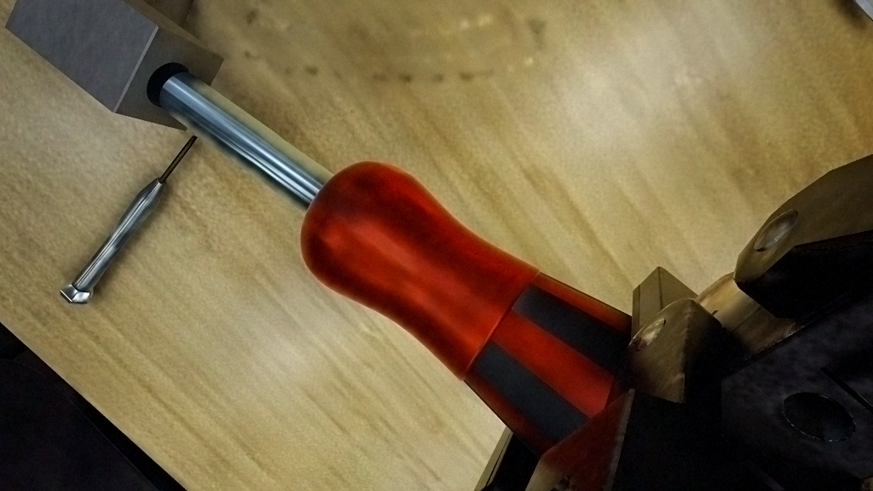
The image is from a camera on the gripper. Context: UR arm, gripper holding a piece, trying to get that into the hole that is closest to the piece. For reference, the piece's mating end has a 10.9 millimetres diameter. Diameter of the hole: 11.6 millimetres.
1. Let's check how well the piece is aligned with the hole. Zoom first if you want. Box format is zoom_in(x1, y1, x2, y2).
zoom_in(100, 10, 310, 220)
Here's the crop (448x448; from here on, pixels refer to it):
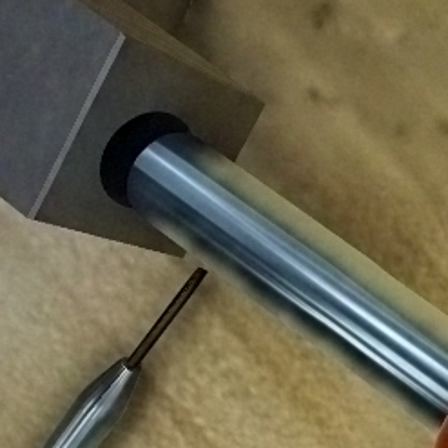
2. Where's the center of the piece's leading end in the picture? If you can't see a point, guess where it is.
[168, 176]
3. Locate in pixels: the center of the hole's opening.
[148, 161]
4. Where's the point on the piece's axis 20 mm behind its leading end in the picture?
[296, 268]
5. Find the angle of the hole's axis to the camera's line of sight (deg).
47
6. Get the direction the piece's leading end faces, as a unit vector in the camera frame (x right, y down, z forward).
[-0.80, -0.56, 0.23]
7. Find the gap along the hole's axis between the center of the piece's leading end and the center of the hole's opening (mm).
1.2
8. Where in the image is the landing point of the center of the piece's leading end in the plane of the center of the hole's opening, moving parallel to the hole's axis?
[161, 170]
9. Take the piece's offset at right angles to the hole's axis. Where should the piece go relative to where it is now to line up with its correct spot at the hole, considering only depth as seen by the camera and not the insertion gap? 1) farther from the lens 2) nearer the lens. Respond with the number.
2
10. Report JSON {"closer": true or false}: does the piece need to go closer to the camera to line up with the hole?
{"closer": true}
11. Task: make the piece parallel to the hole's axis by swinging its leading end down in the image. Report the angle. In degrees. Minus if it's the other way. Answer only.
-1
